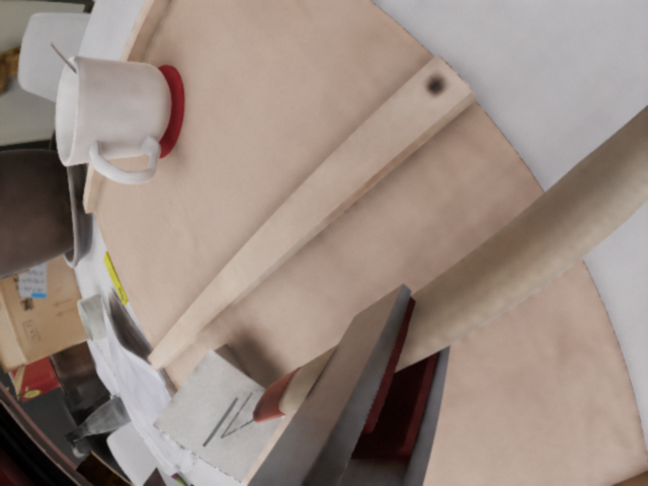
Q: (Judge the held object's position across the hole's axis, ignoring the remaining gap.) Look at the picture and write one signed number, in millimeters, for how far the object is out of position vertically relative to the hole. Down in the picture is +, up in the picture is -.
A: -7 mm
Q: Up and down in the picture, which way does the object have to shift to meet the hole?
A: Down
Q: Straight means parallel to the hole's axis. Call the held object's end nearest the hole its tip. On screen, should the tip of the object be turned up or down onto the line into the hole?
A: up
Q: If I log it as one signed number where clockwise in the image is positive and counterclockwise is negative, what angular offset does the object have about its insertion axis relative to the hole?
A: 3°
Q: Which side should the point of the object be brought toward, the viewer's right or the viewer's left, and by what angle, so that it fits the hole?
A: The viewer's right, 9°
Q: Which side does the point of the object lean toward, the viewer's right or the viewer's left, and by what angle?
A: The viewer's left, 9°
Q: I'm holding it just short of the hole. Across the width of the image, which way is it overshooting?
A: To the right.
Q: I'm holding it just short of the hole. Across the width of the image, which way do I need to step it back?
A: To the left.
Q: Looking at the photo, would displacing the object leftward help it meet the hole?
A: Yes
